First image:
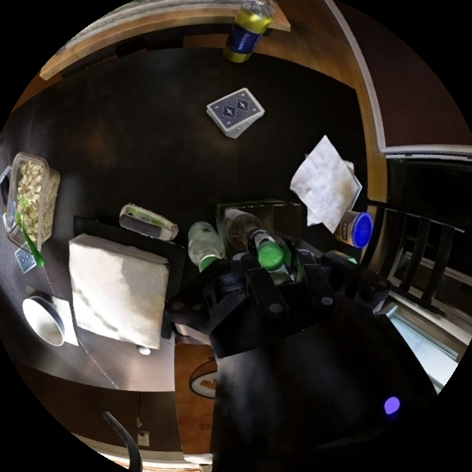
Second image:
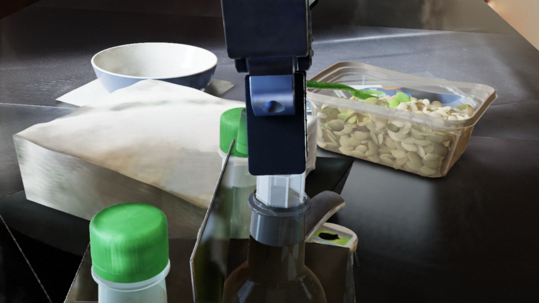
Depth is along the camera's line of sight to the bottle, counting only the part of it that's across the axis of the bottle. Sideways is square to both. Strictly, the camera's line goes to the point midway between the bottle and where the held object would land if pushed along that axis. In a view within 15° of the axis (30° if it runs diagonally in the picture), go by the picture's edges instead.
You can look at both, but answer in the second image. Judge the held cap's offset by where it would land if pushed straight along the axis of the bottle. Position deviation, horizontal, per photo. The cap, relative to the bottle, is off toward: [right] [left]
Left
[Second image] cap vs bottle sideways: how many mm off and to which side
6 mm, left
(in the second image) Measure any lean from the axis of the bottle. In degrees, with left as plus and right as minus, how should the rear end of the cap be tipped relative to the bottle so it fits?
+3°
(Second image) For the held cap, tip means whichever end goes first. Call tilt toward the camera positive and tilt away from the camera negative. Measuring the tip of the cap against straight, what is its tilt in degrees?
+15°
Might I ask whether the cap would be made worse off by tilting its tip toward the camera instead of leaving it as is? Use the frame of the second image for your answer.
Yes
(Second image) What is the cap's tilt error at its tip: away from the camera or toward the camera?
The tip is off by 15° toward the camera.
